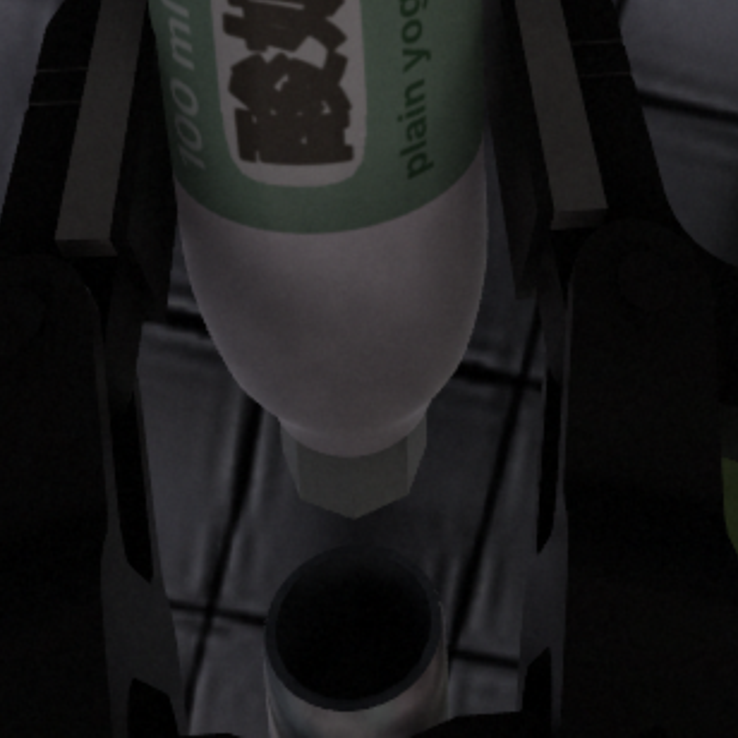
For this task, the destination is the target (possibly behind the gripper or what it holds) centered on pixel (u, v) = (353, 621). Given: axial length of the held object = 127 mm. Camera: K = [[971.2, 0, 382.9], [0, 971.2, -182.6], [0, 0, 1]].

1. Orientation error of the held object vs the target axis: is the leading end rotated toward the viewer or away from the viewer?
Away
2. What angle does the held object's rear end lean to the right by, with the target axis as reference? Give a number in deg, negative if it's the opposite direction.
0
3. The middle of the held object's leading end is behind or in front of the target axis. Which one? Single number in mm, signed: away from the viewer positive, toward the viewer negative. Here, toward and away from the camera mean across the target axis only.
4.3
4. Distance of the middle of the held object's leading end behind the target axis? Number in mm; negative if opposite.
4.3
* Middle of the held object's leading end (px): [354, 447]
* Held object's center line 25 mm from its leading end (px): [345, 306]
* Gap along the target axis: 22.3 mm
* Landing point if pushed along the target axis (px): [366, 591]
